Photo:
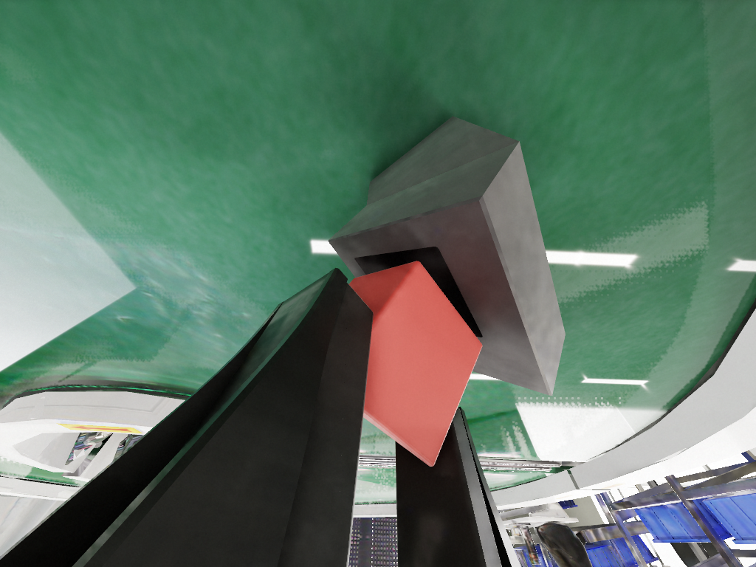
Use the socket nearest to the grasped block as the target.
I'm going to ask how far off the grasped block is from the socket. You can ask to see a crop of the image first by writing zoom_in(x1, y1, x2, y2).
zoom_in(290, 150, 560, 420)
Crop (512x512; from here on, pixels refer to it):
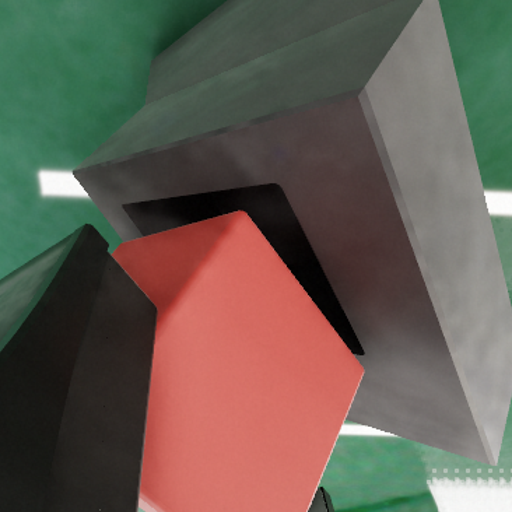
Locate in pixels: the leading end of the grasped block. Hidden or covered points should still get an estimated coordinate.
(230, 298)
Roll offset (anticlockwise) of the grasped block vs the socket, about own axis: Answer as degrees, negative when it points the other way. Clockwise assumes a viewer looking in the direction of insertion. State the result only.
9
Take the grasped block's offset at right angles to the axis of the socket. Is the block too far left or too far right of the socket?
right
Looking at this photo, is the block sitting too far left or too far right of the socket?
It's sitting too far right.
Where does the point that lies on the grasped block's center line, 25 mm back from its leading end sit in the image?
(152, 419)
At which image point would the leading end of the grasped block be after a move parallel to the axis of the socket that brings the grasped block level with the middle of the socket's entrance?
(240, 284)
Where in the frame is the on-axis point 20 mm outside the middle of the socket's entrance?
(174, 363)
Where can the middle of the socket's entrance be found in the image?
(234, 274)
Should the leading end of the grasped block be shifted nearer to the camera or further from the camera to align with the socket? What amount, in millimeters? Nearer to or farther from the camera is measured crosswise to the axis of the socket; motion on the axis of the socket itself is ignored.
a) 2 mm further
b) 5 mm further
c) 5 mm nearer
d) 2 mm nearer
d
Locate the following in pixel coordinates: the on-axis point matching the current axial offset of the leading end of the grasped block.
(224, 289)
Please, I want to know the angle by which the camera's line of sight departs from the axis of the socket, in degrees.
59°
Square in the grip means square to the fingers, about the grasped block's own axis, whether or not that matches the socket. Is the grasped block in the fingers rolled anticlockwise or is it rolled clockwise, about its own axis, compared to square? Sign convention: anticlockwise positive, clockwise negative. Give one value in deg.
5
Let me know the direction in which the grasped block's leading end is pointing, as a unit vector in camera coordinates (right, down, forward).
[0.55, -0.69, 0.47]
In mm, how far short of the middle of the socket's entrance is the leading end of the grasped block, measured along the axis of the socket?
4 mm
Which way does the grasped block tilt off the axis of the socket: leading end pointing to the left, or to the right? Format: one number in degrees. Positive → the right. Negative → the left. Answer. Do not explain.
-1
